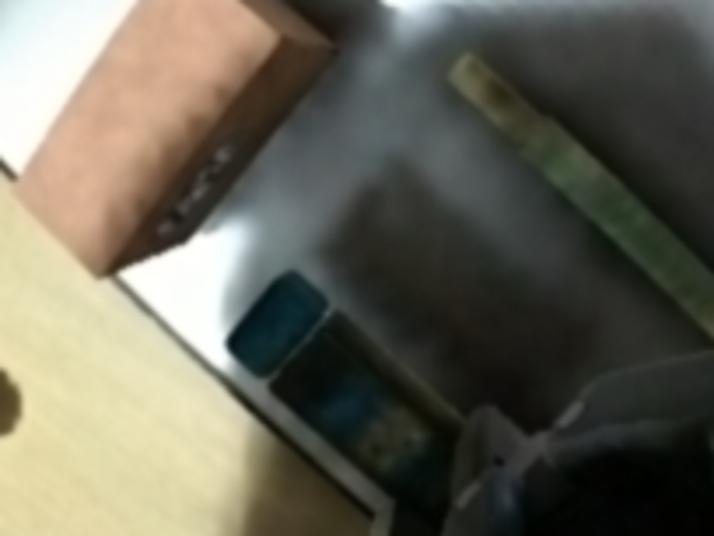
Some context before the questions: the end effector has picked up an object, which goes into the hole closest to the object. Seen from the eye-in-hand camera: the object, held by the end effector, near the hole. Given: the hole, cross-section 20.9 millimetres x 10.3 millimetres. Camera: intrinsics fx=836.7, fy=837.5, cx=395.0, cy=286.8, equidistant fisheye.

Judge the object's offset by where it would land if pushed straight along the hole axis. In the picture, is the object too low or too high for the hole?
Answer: It's too low in the picture.

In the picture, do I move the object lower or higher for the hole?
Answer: Move it higher in the picture.

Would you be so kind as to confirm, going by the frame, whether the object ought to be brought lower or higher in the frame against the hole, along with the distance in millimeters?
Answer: Higher, 8.8 mm

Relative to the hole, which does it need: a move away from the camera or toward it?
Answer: toward

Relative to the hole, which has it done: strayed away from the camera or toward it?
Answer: away
